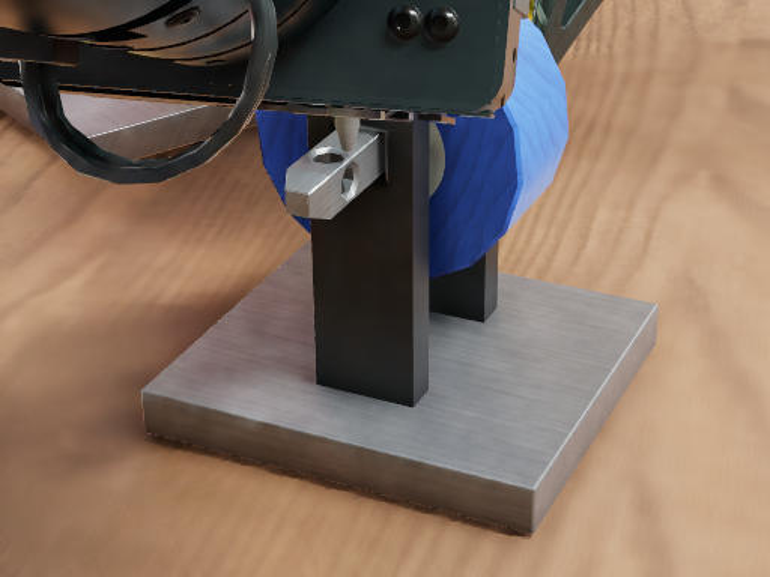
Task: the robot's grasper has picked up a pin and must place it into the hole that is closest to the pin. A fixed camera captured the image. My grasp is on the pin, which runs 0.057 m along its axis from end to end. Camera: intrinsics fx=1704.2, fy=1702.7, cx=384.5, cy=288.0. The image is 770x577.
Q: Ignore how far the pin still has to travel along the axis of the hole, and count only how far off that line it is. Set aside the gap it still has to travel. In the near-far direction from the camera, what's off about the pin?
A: It's too near the camera.
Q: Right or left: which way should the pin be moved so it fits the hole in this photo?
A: left
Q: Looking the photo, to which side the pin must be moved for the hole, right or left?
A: Left
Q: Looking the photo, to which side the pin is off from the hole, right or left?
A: Right
